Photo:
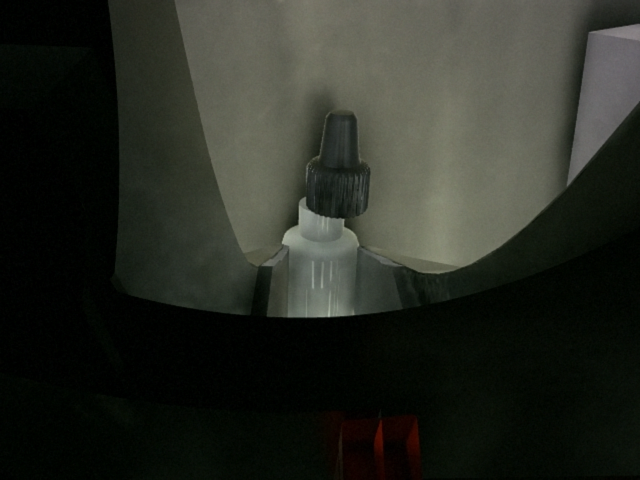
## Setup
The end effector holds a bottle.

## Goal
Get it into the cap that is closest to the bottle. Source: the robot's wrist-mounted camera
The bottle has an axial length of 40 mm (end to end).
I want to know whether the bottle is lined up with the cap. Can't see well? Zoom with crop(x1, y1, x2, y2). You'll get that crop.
crop(210, 130, 420, 340)
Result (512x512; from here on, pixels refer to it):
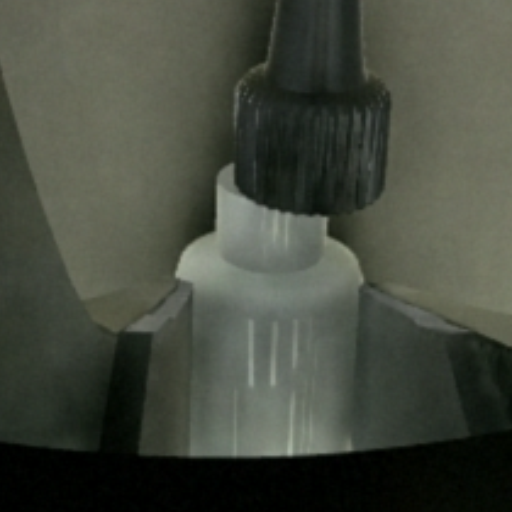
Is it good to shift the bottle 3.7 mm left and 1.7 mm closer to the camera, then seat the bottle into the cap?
Not yet. That move goes the wrong way. Shift the bottle 3.7 mm right and 1.7 mm closer to the camera. Then guide it straight in.
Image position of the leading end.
x=273, y=179
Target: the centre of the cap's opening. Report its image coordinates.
x=308, y=185
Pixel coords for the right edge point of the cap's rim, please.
x=370, y=189
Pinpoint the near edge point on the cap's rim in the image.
x=308, y=213
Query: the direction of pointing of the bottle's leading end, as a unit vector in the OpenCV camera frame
[0.04, -0.88, -0.47]
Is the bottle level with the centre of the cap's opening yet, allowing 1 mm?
yes
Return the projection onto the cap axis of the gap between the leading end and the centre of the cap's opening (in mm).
0.3
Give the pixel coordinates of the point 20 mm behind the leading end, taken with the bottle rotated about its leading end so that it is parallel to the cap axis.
x=266, y=337
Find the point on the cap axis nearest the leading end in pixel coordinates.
x=308, y=188
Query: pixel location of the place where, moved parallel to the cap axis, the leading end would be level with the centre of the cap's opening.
x=273, y=176
